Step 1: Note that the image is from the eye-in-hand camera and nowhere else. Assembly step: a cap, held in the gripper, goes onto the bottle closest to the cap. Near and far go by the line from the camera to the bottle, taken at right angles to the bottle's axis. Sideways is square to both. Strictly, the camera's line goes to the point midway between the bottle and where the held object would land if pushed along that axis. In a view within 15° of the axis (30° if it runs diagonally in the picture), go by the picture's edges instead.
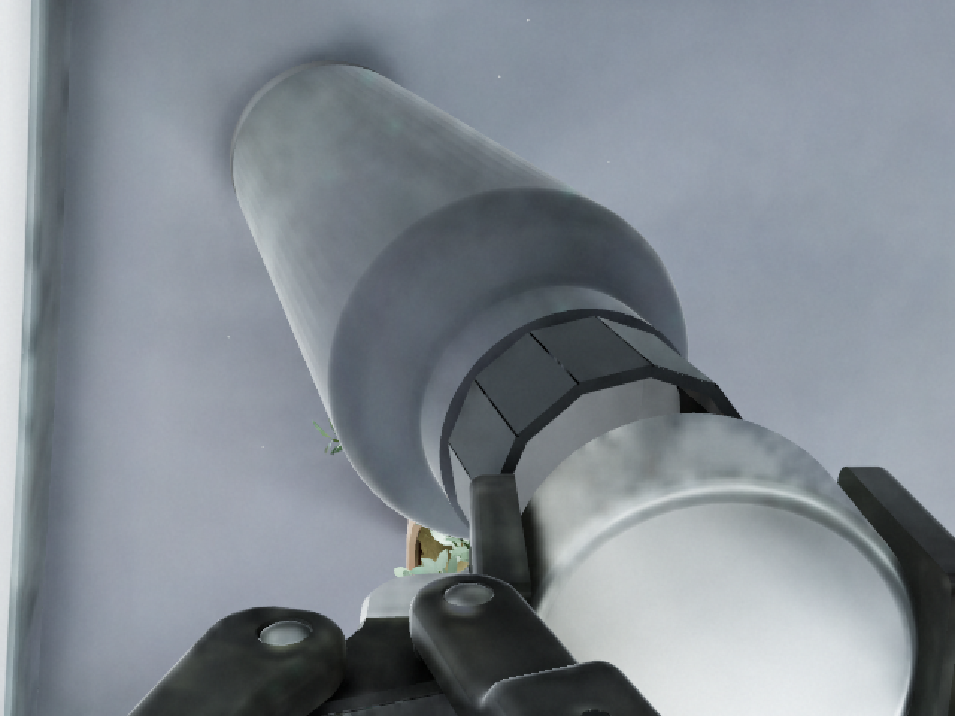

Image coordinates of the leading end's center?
[683, 580]

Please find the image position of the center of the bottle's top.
[627, 502]

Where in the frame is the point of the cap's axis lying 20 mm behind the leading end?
[711, 655]

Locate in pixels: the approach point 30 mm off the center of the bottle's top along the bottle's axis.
[722, 613]

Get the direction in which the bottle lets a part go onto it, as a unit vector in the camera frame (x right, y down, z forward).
[-0.28, -0.35, 0.89]

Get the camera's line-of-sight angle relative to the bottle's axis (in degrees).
37°

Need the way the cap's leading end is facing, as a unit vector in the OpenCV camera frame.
[0.00, -0.27, 0.96]

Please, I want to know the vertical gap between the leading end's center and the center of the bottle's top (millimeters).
15 mm

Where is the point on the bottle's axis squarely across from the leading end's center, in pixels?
[669, 551]

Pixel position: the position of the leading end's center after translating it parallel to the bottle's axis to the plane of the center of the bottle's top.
[640, 529]

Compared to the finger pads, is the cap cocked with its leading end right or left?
Right

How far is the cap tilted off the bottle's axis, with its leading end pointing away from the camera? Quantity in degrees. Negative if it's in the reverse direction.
15

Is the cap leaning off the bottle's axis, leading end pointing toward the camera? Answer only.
No

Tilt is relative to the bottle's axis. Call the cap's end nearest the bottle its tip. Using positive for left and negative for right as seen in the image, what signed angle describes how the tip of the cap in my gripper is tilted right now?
-9°

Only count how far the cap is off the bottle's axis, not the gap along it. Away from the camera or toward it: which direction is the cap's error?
Away from the camera.

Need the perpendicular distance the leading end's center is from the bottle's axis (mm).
6 mm
